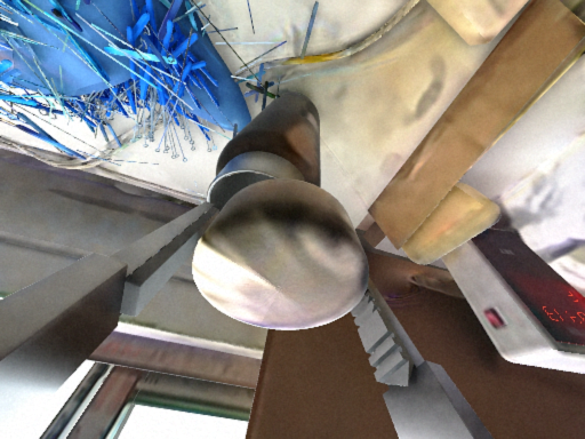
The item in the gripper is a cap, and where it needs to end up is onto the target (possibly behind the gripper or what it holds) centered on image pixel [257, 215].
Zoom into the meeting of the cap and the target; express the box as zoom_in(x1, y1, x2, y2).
zoom_in(160, 130, 420, 390)
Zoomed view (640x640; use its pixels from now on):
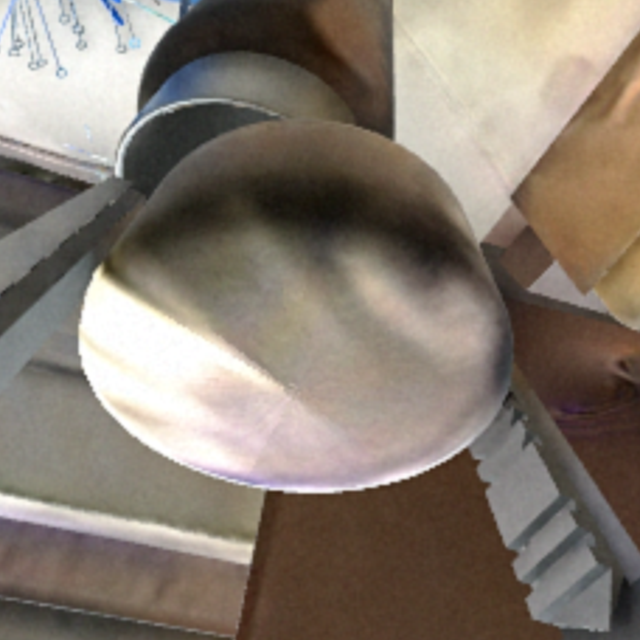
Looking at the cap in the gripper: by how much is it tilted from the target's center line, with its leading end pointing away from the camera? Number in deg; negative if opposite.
10
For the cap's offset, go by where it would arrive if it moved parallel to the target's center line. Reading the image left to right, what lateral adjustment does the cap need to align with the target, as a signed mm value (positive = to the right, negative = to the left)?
-18.6 mm
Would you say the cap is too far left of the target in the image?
No
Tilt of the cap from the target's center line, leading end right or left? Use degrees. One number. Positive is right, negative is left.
-1
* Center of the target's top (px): (238, 210)
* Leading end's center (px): (306, 276)
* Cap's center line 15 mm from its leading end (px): (300, 330)
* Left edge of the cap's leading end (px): (142, 234)
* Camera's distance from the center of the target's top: 10.5 cm
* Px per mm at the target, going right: 4.3
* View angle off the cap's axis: 41°
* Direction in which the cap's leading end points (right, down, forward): [0.04, -0.54, 0.84]
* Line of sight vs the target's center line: 45°
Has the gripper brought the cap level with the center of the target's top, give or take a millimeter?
No
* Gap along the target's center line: 16.5 mm
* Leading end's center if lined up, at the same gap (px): (218, 262)
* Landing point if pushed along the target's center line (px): (316, 222)
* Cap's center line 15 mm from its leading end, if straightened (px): (295, 339)
